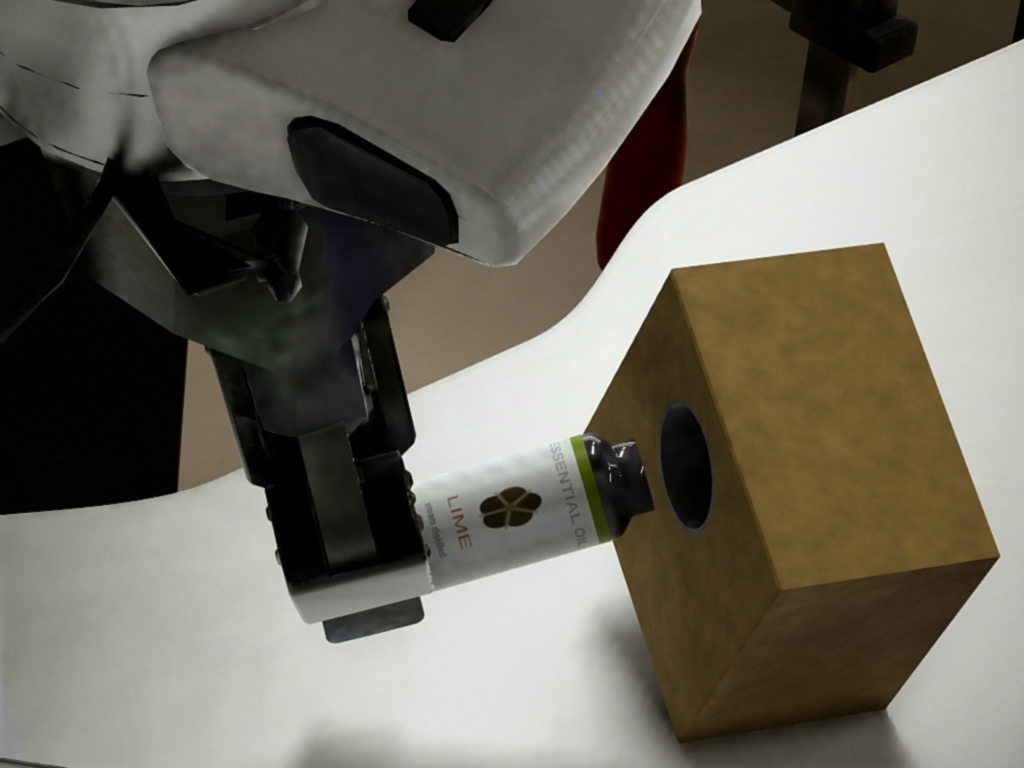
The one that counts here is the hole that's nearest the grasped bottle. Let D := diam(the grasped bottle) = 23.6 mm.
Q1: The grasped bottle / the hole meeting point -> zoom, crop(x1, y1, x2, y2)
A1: crop(360, 230, 790, 660)
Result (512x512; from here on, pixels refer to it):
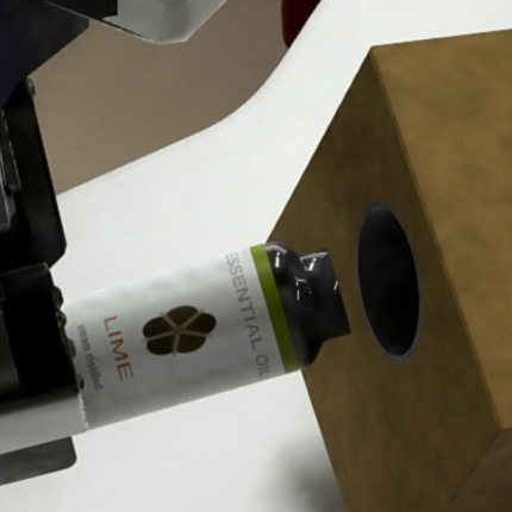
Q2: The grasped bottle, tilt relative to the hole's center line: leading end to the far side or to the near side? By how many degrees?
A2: near side, 21 degrees
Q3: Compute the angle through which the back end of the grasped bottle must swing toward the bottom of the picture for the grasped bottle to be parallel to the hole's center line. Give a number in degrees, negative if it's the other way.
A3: -8
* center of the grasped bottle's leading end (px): (338, 290)
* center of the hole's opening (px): (388, 281)
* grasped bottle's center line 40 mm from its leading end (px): (123, 351)
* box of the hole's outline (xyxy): [358, 207, 419, 355]
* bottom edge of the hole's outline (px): (398, 356)
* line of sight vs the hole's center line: 67 degrees
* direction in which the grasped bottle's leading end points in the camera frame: [0.96, -0.27, 0.00]
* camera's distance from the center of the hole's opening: 87.0 cm
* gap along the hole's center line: 9 mm
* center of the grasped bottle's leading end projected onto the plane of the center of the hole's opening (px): (387, 283)
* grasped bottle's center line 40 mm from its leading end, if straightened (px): (129, 320)
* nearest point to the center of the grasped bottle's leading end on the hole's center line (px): (339, 288)
